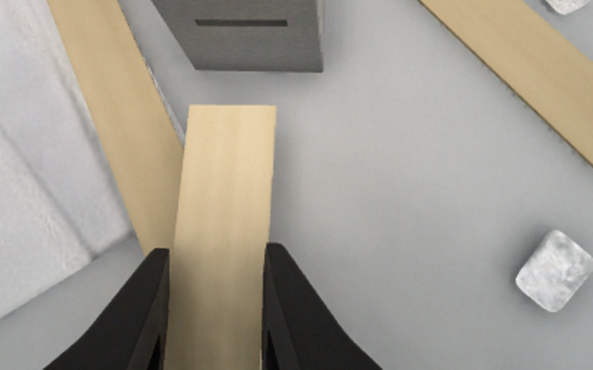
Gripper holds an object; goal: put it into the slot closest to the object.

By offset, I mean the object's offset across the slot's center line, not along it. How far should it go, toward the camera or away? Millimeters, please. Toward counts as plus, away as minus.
+1.7 mm
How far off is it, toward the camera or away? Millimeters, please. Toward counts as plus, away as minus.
-1.7 mm
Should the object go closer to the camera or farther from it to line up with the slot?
Closer
